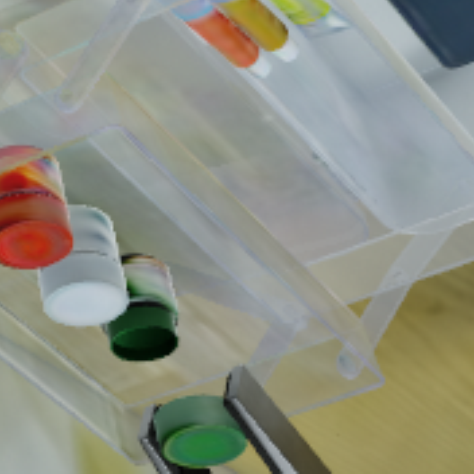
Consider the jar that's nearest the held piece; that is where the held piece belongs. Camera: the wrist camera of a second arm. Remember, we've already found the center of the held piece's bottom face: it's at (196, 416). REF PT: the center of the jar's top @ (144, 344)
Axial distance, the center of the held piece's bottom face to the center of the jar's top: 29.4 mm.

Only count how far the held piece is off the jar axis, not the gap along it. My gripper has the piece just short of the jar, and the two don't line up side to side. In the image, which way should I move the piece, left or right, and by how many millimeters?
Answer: Left, 13.9 mm
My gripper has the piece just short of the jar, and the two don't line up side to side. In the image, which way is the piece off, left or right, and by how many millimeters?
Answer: Right, 13.9 mm
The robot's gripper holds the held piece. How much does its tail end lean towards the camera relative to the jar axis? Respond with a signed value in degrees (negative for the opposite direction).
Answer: +1
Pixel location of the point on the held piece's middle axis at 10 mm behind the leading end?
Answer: (203, 442)
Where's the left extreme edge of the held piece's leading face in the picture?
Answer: (153, 421)
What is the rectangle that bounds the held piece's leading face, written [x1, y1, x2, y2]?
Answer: [153, 394, 240, 438]
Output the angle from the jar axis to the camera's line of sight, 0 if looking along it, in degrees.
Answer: 63
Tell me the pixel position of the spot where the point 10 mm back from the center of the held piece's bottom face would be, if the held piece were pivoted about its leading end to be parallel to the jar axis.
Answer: (203, 442)
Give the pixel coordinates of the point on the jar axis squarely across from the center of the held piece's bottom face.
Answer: (160, 418)
